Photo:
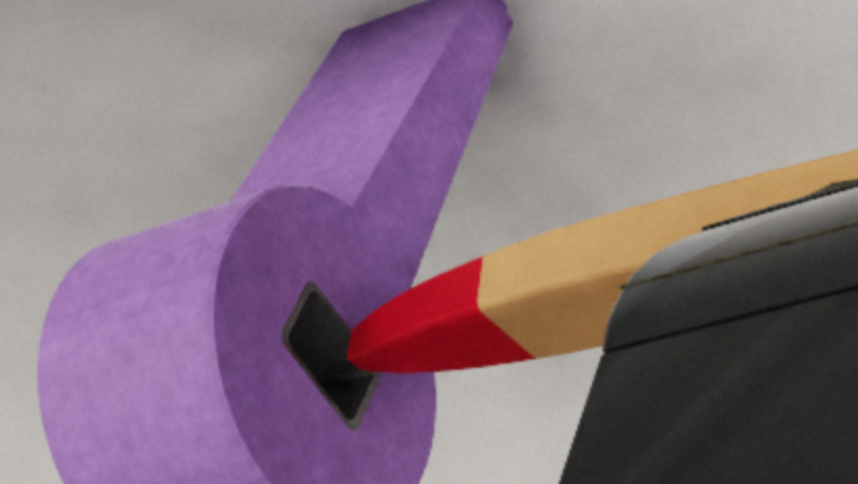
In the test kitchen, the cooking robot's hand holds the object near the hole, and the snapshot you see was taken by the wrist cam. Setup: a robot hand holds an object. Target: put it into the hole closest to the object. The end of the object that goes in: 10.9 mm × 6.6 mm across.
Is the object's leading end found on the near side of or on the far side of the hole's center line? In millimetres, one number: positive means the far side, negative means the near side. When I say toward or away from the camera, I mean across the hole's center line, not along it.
4
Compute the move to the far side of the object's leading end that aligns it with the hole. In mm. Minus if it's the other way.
-4
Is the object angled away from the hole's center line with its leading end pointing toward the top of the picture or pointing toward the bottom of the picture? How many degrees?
0°
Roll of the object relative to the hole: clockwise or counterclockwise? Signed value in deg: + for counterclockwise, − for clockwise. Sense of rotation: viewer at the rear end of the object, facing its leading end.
17
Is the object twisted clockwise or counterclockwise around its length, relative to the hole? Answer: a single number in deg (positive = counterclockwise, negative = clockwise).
17
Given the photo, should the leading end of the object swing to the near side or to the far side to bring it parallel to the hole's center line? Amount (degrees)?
0°
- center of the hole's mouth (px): x=332, y=355
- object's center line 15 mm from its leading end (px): x=472, y=318
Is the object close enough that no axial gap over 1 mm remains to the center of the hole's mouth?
yes
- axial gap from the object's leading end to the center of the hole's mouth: 0 mm
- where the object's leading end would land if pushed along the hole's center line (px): x=355, y=350
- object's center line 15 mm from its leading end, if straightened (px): x=472, y=318
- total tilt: 0°
